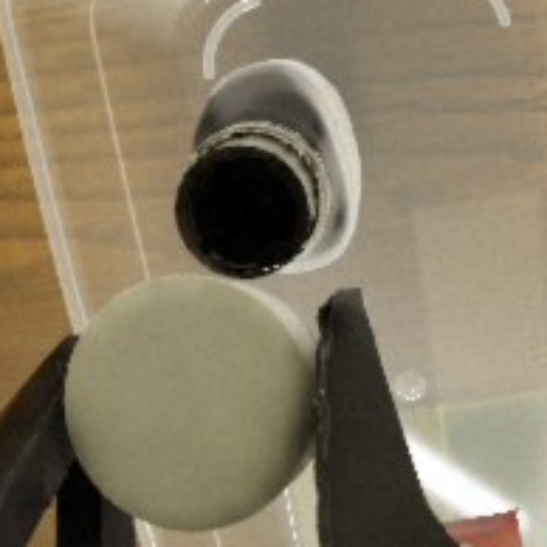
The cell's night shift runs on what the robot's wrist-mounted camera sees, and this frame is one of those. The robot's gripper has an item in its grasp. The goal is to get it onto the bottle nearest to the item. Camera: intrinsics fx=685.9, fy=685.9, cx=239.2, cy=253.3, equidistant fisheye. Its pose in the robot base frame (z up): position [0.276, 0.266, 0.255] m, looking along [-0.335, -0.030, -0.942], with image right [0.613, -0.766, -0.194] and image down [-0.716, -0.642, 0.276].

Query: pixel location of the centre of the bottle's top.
(240, 214)
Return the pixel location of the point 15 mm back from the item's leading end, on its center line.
(180, 405)
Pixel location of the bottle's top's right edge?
(310, 217)
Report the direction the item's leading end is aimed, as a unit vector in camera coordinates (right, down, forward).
[0.23, 0.12, 0.97]
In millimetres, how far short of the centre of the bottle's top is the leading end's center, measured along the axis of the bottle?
39 mm
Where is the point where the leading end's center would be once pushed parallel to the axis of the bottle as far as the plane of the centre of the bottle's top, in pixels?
(264, 295)
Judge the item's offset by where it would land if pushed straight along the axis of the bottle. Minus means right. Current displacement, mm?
-4 mm
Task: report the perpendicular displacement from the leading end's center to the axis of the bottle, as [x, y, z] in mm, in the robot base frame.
[8.8, 12.7, 0.0]
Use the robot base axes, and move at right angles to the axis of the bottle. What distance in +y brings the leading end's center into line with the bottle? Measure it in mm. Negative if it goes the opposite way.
13
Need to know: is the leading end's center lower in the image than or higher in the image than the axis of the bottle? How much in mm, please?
lower, 15 mm
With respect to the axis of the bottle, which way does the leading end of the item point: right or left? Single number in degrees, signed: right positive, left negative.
3.1
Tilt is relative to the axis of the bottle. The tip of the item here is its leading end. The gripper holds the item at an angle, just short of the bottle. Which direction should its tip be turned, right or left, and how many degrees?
Left, 3.1 degrees
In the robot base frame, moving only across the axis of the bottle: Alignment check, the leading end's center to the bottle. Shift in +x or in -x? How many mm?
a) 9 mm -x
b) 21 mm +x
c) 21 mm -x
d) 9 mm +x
d
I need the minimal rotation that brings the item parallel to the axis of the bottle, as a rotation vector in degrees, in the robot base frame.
[17, -16, 0]
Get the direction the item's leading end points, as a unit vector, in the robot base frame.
[-0.27, -0.28, -0.92]
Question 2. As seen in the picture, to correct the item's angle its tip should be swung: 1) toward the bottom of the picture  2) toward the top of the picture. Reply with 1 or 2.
2
